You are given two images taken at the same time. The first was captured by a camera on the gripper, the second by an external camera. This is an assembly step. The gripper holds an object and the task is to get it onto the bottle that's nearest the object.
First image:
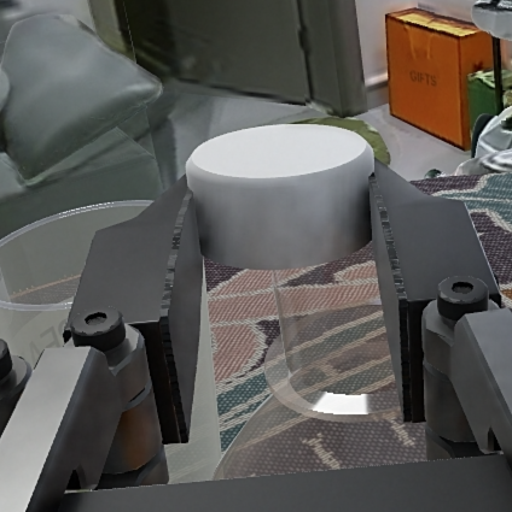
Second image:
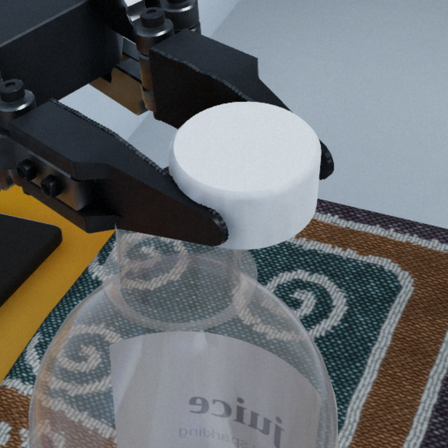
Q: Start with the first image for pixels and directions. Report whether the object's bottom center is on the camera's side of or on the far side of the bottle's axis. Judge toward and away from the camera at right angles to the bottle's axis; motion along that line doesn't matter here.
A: far side
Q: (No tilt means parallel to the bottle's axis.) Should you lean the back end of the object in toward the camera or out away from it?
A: toward
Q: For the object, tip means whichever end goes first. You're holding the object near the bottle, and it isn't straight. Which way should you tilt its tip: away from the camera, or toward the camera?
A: away
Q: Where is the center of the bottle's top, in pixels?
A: [367, 346]
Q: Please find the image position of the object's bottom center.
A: [286, 231]
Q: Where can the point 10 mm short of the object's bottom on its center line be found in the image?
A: [281, 178]
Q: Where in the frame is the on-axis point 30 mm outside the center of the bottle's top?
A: [347, 192]
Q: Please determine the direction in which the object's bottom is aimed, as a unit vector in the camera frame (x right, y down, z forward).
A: [0.05, 0.94, 0.34]
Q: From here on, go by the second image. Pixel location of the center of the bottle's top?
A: [178, 270]
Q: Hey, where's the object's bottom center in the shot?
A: [243, 198]
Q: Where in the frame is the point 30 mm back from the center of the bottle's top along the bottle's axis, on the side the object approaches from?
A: [176, 166]
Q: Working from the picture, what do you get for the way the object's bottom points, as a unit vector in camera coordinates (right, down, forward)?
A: [0.10, 0.67, 0.74]
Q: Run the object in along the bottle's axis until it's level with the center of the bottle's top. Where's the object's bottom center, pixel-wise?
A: [240, 267]
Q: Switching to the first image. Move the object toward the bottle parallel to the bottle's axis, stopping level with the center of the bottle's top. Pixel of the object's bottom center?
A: [301, 328]
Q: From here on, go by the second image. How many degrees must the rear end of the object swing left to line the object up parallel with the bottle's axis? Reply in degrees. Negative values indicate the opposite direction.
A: -1
